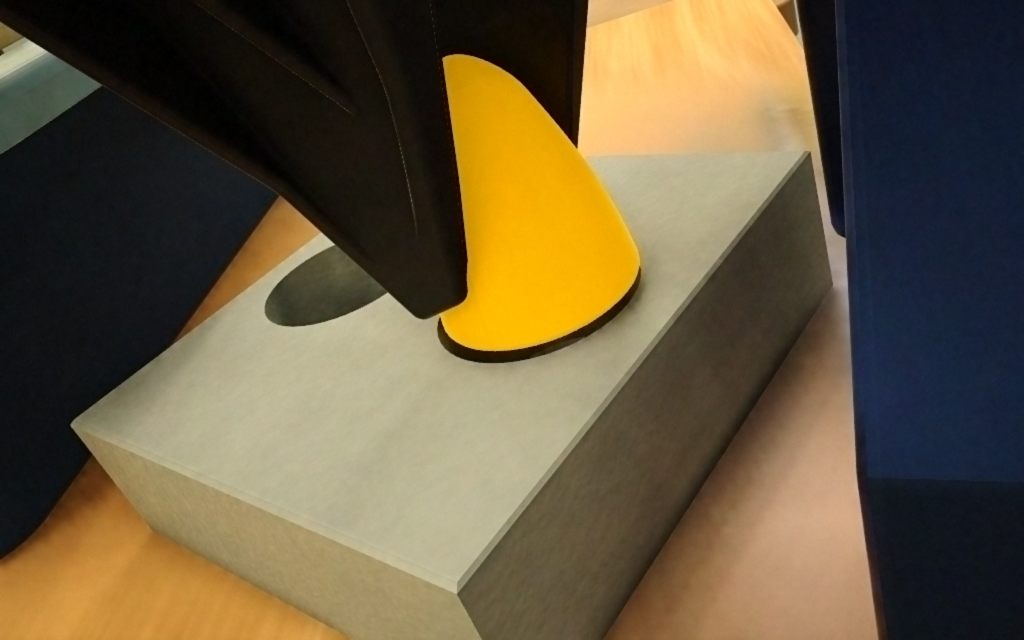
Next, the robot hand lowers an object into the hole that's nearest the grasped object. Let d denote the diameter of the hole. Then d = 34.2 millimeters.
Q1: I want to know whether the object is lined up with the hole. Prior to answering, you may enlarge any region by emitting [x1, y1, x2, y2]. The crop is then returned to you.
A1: [290, 0, 790, 500]
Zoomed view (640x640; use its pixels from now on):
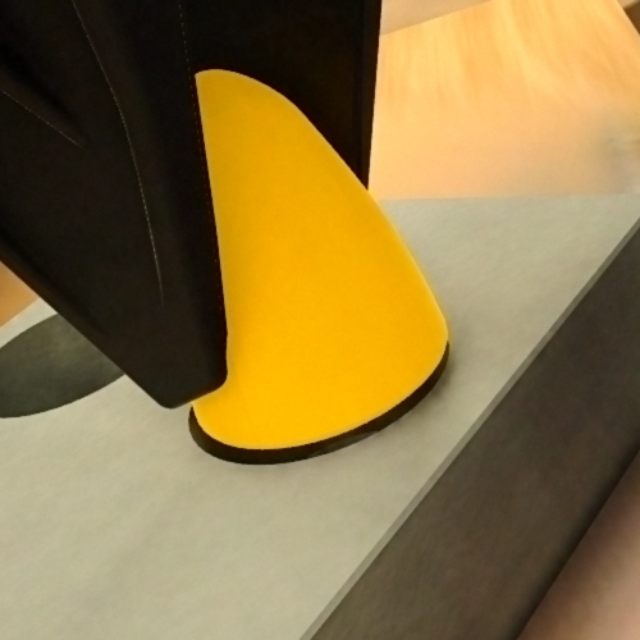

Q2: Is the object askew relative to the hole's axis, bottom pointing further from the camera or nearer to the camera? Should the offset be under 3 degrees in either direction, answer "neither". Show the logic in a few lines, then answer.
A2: If it were straight, the object would be seen about 61° from end-on
It's seen about 62° from end-on
Its top leans 62 - 61 = 1° further from the camera, so its bottom points nearer to the camera
Final answer: neither

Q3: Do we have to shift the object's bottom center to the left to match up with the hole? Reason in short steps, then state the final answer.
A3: Bottom at (320, 371), hole at (315, 379)
Gap along the axis ≈ 1.5 mm
Pushed straight in, it lands at (324, 381)
Its miss has a component of 7.3 px to the right
Scale that way ≈ 8.01 px/mm
Offset = 7.3 / 8.01 = 0.9 mm
Final answer: Yes

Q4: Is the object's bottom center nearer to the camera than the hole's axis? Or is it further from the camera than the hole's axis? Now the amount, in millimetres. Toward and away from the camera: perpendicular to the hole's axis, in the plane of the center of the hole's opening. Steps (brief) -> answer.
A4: Bottom at (320, 371), hole at (315, 379)
Gap along the axis ≈ 1.5 mm
Pushed straight in, it lands at (324, 381)
Its miss has a component of 5.4 px nearer to the camera
Scale that way ≈ 3.92 px/mm
Offset = 5.4 / 3.92 = 1.4 mm
Final answer: Nearer, 1.4 mm

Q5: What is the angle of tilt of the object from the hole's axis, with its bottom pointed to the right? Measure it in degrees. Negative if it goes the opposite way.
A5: 1
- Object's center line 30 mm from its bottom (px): (233, 148)
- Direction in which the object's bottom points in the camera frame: [0.34, 0.81, 0.48]
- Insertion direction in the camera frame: [0.32, 0.80, 0.50]
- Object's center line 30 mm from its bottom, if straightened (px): (237, 148)
